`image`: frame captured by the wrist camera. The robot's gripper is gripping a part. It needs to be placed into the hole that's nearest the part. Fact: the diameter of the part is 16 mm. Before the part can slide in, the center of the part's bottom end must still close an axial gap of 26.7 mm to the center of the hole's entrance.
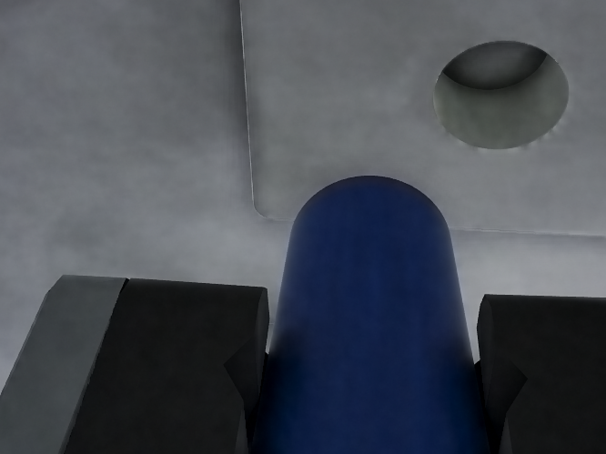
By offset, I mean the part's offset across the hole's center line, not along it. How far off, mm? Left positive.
15.6 mm
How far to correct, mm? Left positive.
-15.6 mm
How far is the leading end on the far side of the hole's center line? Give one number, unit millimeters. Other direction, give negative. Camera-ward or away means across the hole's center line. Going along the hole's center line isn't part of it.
-2.6
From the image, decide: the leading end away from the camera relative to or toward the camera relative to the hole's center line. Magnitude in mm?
2.6 mm toward
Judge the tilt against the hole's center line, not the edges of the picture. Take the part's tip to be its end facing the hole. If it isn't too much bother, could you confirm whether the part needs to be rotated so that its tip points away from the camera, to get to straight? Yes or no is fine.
No
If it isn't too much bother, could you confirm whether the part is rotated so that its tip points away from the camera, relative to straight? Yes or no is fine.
Yes
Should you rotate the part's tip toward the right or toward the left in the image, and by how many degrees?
Toward the right, 3°
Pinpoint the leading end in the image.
(370, 246)
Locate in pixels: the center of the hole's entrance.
(500, 97)
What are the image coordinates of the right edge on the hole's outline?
(568, 93)
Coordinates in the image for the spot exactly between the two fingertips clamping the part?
(371, 329)
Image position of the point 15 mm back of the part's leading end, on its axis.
(370, 347)
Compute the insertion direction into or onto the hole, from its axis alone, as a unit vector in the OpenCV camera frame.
[0.07, -0.51, 0.86]
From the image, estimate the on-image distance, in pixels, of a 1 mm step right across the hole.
8.0
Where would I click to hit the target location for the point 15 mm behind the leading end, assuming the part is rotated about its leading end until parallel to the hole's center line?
(364, 383)
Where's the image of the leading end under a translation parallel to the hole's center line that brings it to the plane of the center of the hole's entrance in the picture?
(376, 88)
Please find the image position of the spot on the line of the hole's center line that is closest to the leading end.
(530, 259)
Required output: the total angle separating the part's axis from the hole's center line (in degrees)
15
